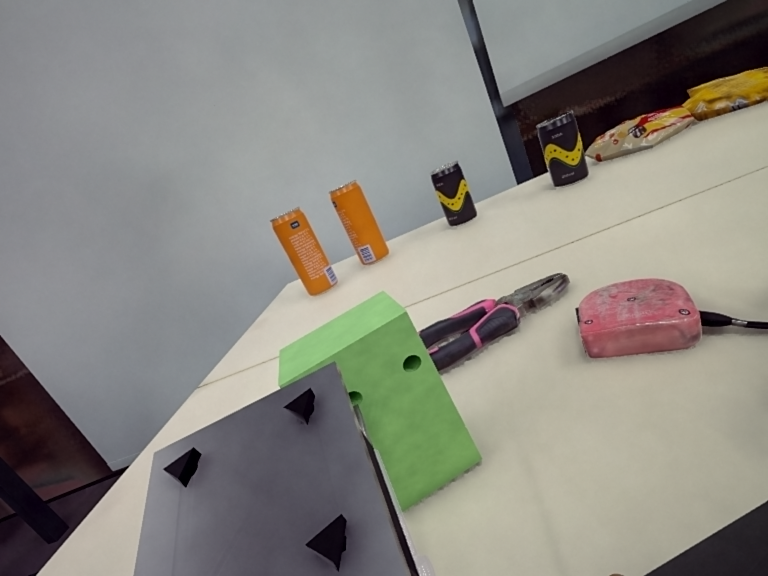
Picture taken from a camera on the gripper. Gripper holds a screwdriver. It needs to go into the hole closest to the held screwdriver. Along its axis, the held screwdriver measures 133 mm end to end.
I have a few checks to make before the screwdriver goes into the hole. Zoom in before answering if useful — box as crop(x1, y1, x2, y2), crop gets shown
crop(310, 360, 410, 460)
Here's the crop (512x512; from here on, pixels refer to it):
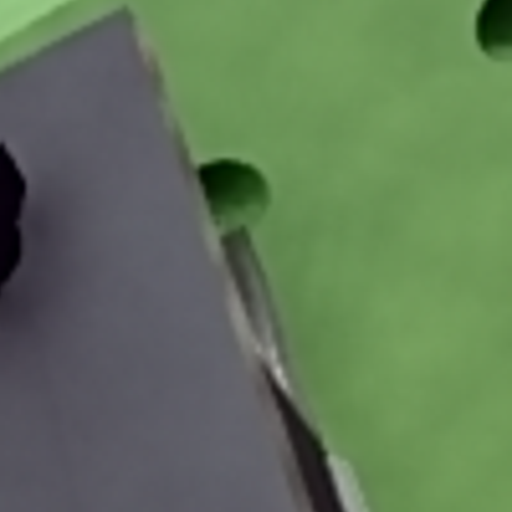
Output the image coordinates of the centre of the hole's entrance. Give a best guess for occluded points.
[219, 205]
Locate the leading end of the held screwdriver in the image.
[227, 234]
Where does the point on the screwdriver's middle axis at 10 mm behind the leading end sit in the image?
[262, 334]
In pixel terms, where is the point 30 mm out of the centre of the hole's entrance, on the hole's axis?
[293, 417]
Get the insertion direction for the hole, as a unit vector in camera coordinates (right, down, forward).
[-0.25, -0.21, 0.95]
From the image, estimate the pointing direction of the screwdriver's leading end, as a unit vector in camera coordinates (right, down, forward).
[-0.34, -0.53, 0.78]
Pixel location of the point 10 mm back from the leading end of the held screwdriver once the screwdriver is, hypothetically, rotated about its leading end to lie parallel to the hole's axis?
[250, 300]
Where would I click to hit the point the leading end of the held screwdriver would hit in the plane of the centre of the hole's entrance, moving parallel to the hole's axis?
[217, 206]
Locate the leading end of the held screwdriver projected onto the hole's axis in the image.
[229, 233]
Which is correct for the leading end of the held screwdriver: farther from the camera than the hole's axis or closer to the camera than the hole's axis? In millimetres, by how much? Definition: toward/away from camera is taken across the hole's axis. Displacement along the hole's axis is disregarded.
0.0 mm
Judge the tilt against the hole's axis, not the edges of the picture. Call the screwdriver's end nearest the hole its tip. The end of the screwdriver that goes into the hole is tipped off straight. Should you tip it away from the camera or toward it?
away
